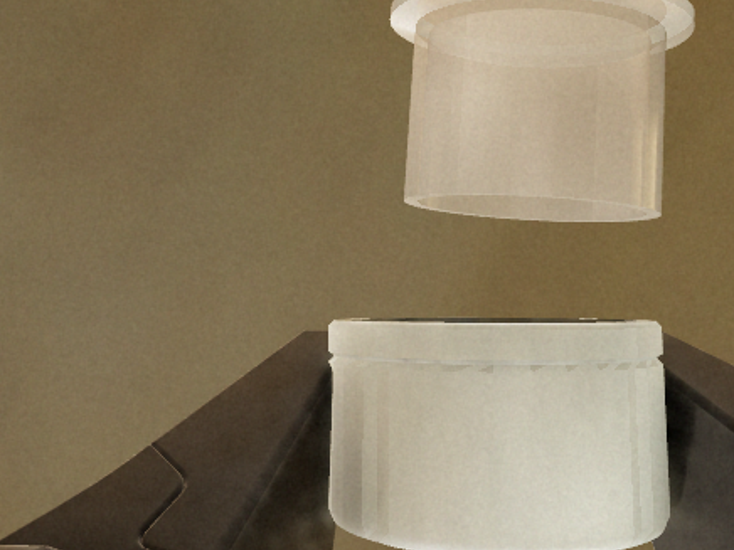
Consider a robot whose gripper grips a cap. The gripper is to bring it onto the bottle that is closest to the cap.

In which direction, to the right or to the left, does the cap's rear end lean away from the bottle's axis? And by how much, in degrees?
right, 4 deg
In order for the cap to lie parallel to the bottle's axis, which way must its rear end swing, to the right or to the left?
left
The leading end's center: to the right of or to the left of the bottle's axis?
left
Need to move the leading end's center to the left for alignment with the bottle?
no
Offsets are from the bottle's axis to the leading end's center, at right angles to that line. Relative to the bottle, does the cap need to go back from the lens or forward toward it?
Forward toward the lens, 2.4 mm.
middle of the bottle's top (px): [529, 209]
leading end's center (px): [491, 320]
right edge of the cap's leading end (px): [659, 320]
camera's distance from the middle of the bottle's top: 9.7 cm
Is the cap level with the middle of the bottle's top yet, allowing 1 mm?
no
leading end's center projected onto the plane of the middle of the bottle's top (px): [497, 210]
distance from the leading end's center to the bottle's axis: 0.0040 m
